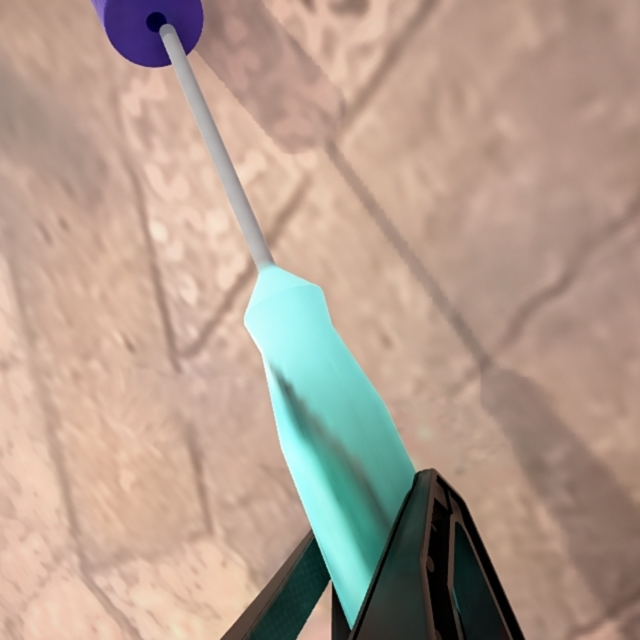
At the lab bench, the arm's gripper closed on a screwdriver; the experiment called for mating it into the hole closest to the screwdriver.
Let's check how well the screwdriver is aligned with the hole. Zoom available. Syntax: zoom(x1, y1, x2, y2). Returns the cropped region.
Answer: zoom(120, 0, 220, 100)
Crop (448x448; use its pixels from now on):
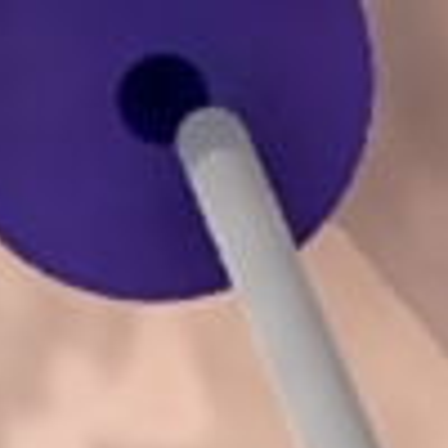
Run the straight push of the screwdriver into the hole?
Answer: No. Swing the screwdriver's tail end 4.4° right and 3.6° closer to the camera, pivoting on its leading end. Shift the screwdriver 1.7 mm left and 2.1 mm closer to the camera. Then slide it straight in.
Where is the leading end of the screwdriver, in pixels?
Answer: (211, 140)
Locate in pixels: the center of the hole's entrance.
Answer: (163, 100)
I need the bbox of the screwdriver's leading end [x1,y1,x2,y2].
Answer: [176, 107, 246, 171]
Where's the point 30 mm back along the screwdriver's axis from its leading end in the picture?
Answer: (336, 435)
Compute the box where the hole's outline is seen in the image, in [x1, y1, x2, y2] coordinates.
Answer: [116, 52, 210, 146]
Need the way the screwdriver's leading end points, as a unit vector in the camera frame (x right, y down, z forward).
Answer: [-0.39, -0.87, 0.30]
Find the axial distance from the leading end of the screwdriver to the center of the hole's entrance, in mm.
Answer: 3.2 mm
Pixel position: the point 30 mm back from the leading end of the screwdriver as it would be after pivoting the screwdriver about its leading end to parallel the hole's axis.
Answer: (355, 401)
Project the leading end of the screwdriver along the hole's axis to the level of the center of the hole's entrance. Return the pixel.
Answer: (197, 114)
